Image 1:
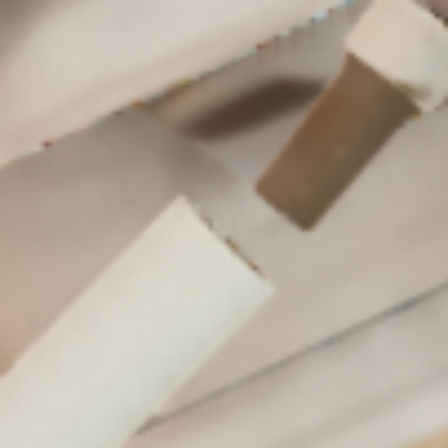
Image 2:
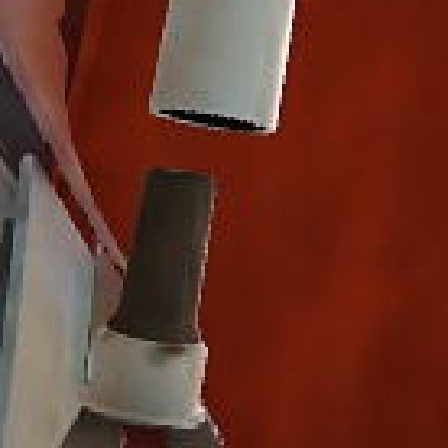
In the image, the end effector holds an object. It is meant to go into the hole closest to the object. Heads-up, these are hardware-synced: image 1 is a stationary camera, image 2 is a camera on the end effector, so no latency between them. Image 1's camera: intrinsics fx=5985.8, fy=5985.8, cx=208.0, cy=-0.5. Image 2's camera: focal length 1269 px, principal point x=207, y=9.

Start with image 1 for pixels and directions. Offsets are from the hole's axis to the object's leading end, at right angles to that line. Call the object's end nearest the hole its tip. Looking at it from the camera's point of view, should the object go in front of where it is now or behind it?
front

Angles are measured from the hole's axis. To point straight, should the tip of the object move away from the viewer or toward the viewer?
away

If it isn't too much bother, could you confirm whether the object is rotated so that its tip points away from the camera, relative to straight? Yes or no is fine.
No

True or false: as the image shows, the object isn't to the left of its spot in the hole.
True

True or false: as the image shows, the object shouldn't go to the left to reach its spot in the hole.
False

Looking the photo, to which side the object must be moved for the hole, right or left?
Left

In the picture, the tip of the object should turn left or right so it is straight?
left
